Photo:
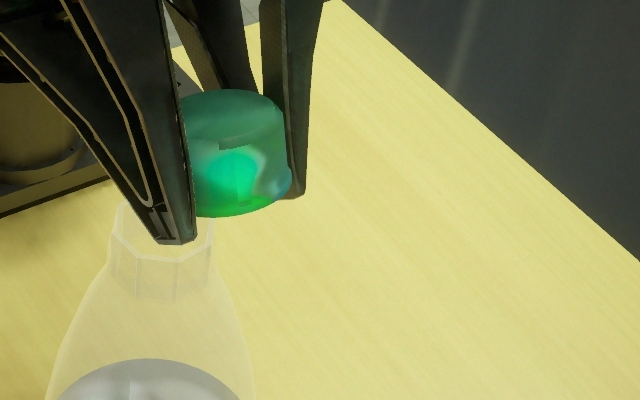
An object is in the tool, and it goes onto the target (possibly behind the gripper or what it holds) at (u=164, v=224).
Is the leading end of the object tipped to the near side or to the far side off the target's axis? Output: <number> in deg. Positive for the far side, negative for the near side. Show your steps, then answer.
If it were straight, the object would be seen about 47° from end-on
It's seen about 62° from end-on
Its top leans 62 - 47 = 15° to the far side, so its leading end points to the near side
Answer: -15
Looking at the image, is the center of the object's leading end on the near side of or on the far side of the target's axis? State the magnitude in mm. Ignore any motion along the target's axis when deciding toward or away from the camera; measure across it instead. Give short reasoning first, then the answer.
Leading end at (225, 183), target at (164, 224)
Gap along the axis ≈ 5.8 mm
Pushed straight on, it lands at (223, 201)
Its miss has a component of 28.6 px to the far side
Scale that way ≈ 2.96 px/mm
Offset = 28.6 / 2.96 = 9.7 mm
Answer: 9.7 mm to the far side
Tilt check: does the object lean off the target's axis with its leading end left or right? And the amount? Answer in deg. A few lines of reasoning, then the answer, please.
Leading end at (225, 183)
10 mm back along its center line: (220, 146)
If it were straight, that would be at (228, 152)
The difference has a component of 8.4 px left
At about 4.29 px/mm, that's 8.4 / 4.29 = 2.0 mm
Its top leans asin(2.0 / 10) = 12° that way, so its leading end points right
Answer: 12° right
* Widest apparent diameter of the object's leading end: 133 px
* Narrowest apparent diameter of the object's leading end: 63 px
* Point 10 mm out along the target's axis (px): (166, 194)
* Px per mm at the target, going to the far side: 3.0
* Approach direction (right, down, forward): [-0.14, 0.71, 0.69]
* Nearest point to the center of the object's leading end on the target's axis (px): (166, 207)
